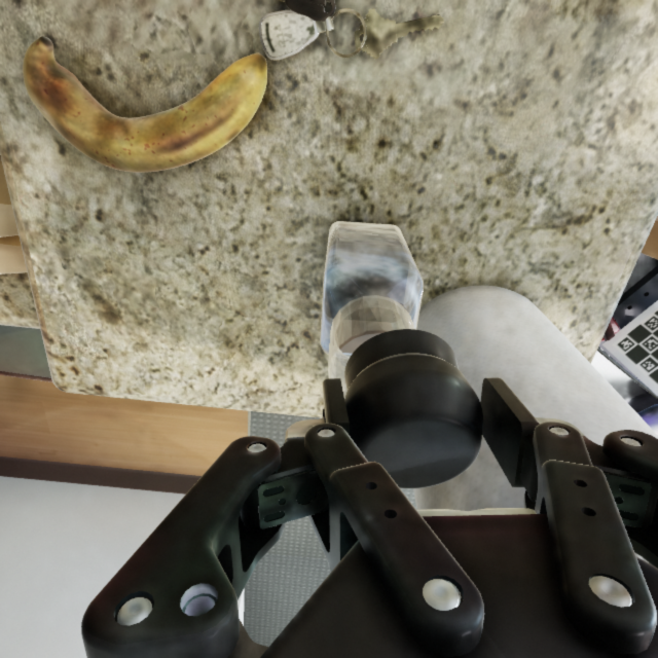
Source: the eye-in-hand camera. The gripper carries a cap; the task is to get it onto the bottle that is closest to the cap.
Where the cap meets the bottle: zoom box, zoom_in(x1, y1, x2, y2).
zoom_in(280, 240, 540, 500)
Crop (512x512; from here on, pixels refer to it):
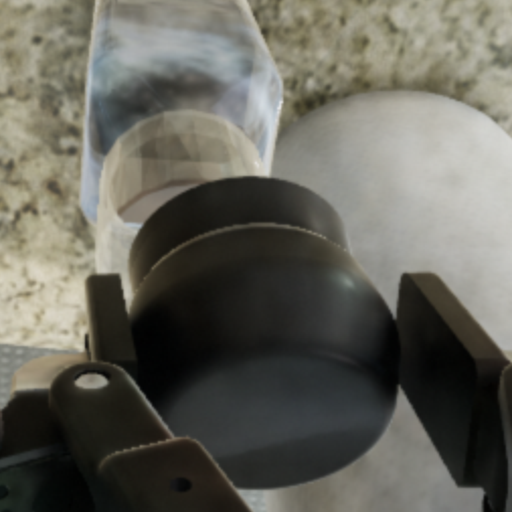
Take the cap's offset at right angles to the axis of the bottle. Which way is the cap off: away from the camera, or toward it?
toward
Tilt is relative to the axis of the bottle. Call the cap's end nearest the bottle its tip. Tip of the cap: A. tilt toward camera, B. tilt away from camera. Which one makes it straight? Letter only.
B
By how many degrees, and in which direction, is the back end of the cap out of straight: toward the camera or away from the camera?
11°, away from the camera
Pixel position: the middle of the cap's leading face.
(237, 261)
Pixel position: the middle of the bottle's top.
(192, 268)
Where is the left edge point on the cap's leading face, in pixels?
(129, 278)
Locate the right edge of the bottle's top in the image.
(287, 253)
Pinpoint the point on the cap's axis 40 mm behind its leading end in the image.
(269, 415)
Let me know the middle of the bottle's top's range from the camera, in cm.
19.6 cm
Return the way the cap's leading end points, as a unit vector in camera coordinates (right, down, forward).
[-0.02, -0.62, 0.79]
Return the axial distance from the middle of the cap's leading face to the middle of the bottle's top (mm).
6 mm
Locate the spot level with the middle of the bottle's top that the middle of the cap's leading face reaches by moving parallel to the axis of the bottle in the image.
(234, 246)
